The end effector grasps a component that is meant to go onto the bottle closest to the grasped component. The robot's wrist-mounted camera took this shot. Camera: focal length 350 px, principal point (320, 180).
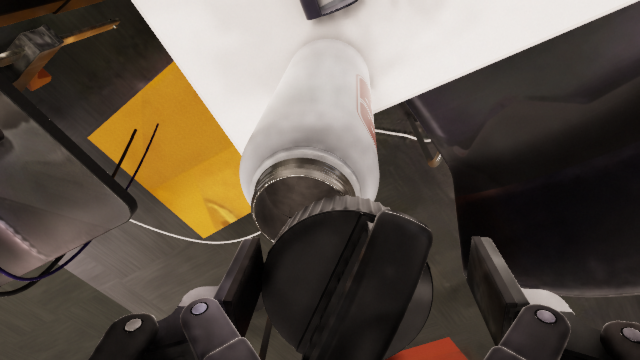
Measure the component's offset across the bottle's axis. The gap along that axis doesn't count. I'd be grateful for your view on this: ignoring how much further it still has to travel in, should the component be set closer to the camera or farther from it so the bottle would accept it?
farther
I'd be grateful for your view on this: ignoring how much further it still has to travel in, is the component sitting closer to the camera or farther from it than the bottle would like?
closer
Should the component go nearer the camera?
No
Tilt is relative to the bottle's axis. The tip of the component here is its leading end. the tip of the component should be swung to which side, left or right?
left
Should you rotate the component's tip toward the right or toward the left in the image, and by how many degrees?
Toward the left, 3°
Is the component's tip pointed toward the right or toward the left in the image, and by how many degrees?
Toward the right, 3°
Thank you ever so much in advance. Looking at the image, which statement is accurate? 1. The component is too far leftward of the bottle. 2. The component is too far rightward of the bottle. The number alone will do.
2
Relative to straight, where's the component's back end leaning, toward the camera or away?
It's leaning toward the camera.
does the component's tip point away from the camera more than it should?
yes
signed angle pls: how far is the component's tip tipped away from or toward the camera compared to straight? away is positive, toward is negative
+22°
